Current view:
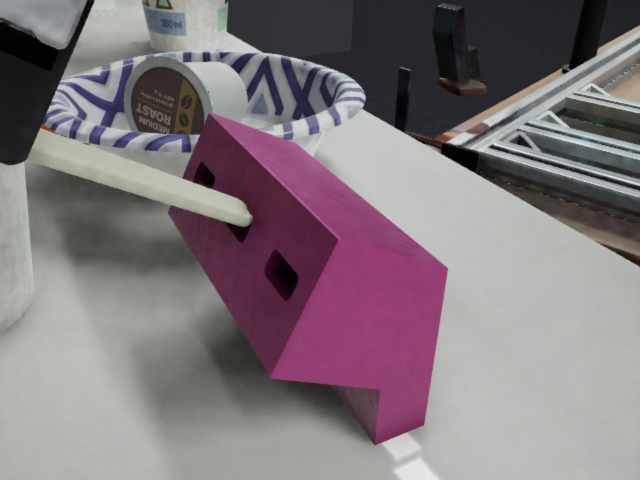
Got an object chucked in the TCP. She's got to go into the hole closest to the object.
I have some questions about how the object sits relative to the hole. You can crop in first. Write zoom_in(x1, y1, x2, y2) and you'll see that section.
zoom_in(60, 90, 310, 340)
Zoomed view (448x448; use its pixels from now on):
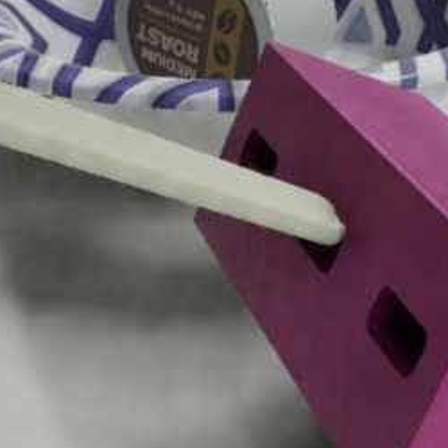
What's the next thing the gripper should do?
Swing the object's back end 3° down in the image, pivoting on its leading end. Roll it 5° counterclockwise, as seen from its back end. Move the object 2.2 mm down in the image and 5.0 mm away from the camera. Then slide it straight in.
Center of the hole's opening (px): (318, 234)
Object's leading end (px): (336, 224)
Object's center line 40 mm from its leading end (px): (66, 133)
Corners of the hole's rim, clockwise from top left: (310, 193), (345, 236), (326, 278), (292, 233)
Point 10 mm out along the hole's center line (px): (258, 219)
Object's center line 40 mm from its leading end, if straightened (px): (63, 150)
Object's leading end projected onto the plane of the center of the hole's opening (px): (337, 224)
